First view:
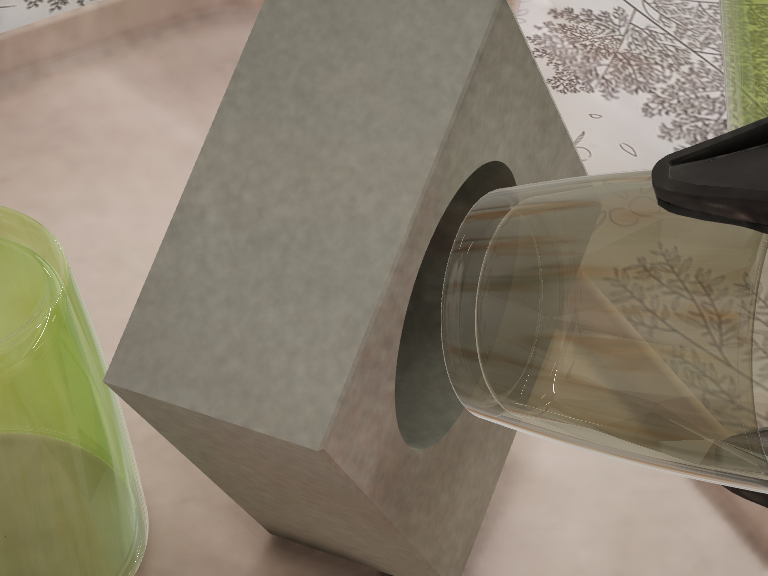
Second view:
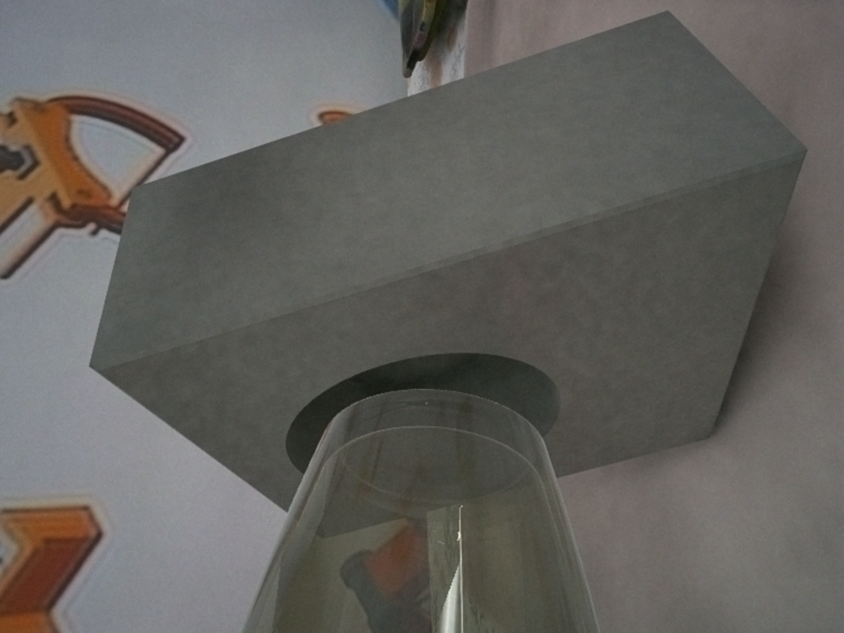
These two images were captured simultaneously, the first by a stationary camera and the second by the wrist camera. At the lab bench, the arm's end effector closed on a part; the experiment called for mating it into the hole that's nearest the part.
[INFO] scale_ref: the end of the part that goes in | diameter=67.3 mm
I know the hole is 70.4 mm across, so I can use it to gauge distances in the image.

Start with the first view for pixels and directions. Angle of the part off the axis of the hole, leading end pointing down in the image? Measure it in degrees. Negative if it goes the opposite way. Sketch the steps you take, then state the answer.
Leading end at x=492, y=303
50 mm back along its center line: x=690, y=318
If it were straight, that would be at x=693, y=362
The difference has a component of 41.3 px up in the image
At about 4.41 px/mm, that's 41.3 / 4.41 = 9.4 mm
Its tail end leans asin(9.4 / 50) = 11° that way, so its leading end points down in the image
Final answer: 11

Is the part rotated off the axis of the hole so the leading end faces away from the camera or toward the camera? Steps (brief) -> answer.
If it were straight, the part would be seen about 72° from end-on
It's seen about 63° from end-on
Its tail end leans 72 - 63 = 9° toward the camera, so its leading end points away from the camera
Final answer: Away

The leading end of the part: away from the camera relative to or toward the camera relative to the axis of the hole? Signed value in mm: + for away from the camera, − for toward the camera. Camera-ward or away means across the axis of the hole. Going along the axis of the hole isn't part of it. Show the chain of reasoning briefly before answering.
The first view: leading end at x=492, y=303, hole at x=459, y=306
The second view: leading end at x=433, y=453, hole at x=426, y=435
Let g be the gap along the axis, d the offset away from the first view's camera, and s the offset downward in the first view
s ≈ -2.7 mm
In the first view it looks 7.3 mm out along the axis: 0.95 g + 0.32 d = 7.3
In the second view it looks 0.9 mm across the axis (right is positive): 0.91 d + 0.41 s = 0.9
Solving: g = 6.9 mm, d = 2.2 mm
Final answer: 2.2
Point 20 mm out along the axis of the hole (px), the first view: x=537, y=329
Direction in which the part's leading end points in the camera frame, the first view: [-0.87, -0.06, 0.48]
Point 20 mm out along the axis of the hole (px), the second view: x=440, y=510
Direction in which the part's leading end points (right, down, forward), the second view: [0.07, -0.72, 0.69]
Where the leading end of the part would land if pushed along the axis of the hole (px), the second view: x=428, y=428
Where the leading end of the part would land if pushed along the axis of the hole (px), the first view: x=465, y=295

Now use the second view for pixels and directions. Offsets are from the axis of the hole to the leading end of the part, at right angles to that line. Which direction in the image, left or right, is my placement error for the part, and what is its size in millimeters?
Right, 0.9 mm

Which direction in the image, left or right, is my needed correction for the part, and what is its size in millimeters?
Left, 0.9 mm
